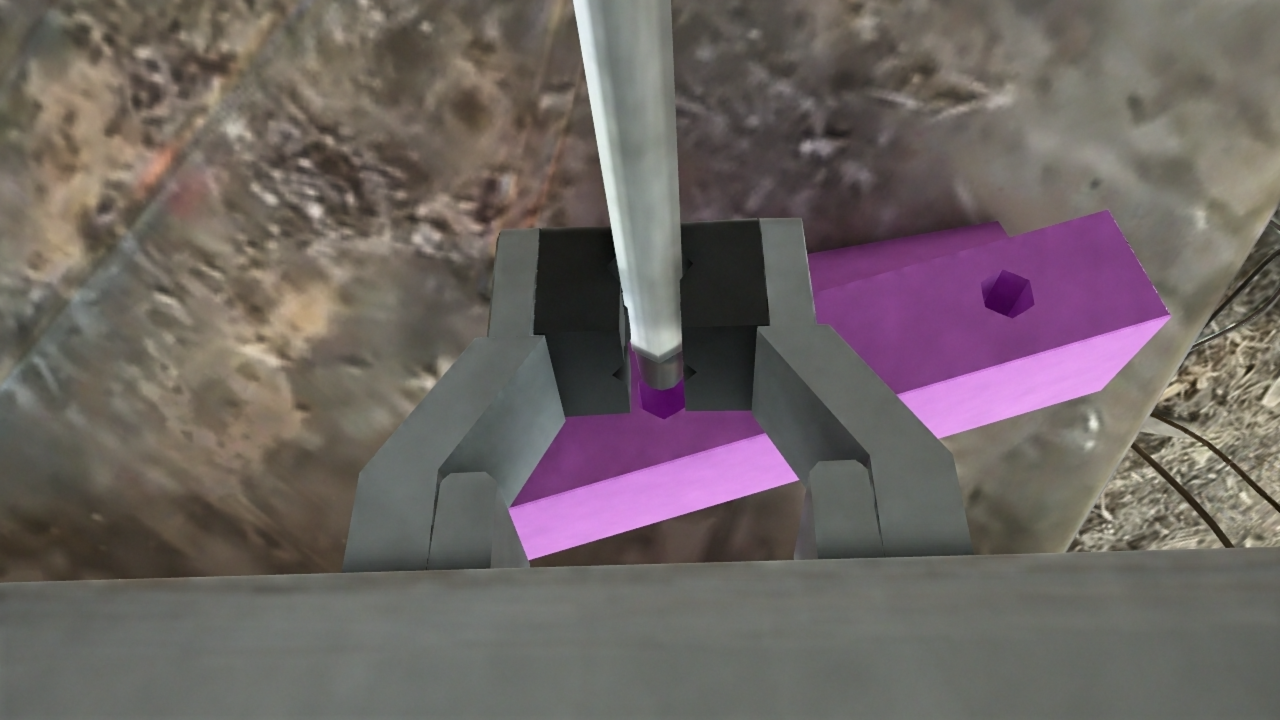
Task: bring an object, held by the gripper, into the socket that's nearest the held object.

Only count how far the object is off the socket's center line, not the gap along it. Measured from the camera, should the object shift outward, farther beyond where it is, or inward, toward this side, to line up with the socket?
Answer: Outward
